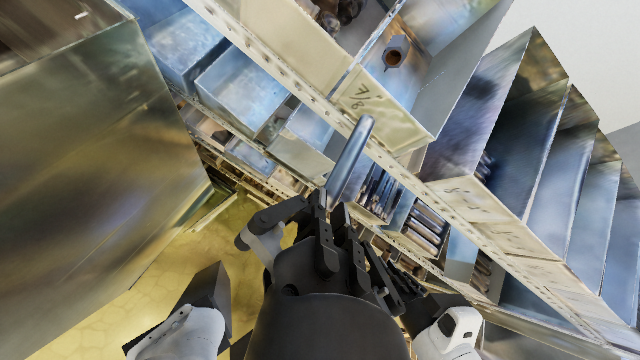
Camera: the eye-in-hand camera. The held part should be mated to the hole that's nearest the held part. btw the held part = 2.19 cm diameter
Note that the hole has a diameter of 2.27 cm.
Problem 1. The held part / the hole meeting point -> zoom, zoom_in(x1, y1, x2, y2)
zoom_in(250, 30, 430, 210)
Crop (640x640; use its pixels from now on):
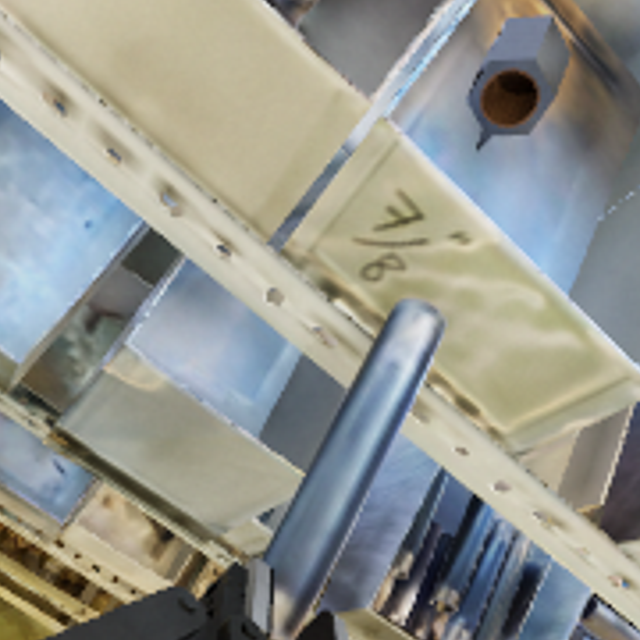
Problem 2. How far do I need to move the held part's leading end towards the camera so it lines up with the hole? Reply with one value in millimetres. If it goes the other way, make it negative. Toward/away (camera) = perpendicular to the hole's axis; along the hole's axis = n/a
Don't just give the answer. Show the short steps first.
Leading end at [419, 317], hole at [509, 99]
Gap along the axis ≈ 139.8 mm
Pushed straight in, it lands at [513, 86]
Its miss has a component of 13.6 px towards the camera
Scale that way ≈ 2.43 px/mm
Offset = 13.6 / 2.43 = 5.6 mm
So: -5.6
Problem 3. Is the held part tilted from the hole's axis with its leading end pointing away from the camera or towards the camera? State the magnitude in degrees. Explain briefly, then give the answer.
Leading end at [419, 317]
50 mm back along its center line: [361, 433]
If it were straight, that would be at [375, 427]
The difference has a component of 12.5 px away from the camera
At about 1.7 px/mm, that's 12.5 / 1.7 = 7.4 mm
Its rear end leans asin(7.4 / 50) = 9° that way, so its leading end points towards the camera
So: 9° towards
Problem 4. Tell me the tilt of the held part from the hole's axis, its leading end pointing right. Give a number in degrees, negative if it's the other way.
+4
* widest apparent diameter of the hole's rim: 56 px
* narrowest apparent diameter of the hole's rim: 51 px
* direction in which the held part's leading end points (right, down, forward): [0.45, -0.86, 0.23]
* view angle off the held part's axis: 55°
